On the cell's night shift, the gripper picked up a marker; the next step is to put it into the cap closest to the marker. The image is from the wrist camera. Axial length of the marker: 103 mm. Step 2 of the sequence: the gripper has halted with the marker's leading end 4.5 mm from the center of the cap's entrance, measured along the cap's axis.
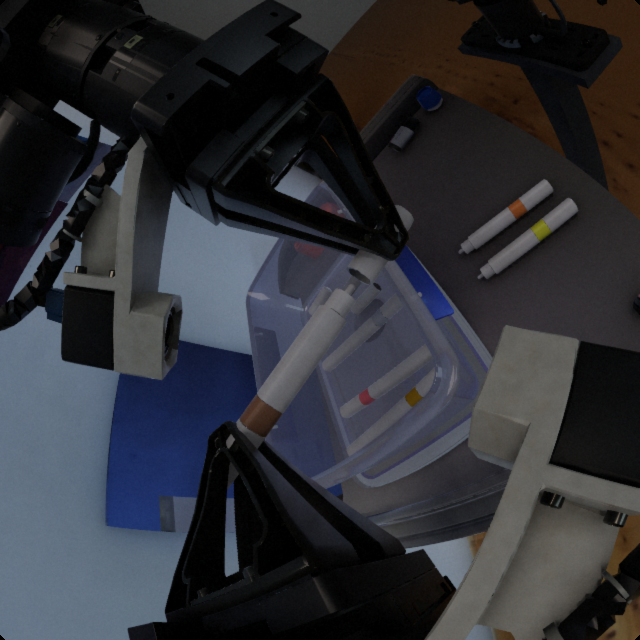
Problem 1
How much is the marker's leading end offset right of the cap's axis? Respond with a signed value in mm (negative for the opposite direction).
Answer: -0.1
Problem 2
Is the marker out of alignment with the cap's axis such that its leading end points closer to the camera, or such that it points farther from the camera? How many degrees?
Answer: Farther, 6°
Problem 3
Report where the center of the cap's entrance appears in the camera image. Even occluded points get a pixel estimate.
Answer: (359, 276)
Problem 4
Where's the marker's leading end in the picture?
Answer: (353, 284)
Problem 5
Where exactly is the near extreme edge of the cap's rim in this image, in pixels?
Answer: (361, 273)
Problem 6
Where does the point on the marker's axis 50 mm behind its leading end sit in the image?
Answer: (284, 382)
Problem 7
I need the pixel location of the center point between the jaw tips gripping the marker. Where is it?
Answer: (234, 435)
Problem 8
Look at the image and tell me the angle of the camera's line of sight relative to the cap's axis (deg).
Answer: 75°
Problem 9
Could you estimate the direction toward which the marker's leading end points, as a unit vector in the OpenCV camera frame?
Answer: [0.57, -0.80, 0.18]
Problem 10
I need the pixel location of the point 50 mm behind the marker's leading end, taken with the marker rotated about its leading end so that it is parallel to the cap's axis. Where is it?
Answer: (286, 382)
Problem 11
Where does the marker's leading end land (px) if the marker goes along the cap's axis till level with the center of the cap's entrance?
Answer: (359, 276)
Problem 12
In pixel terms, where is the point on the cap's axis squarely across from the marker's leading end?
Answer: (353, 284)
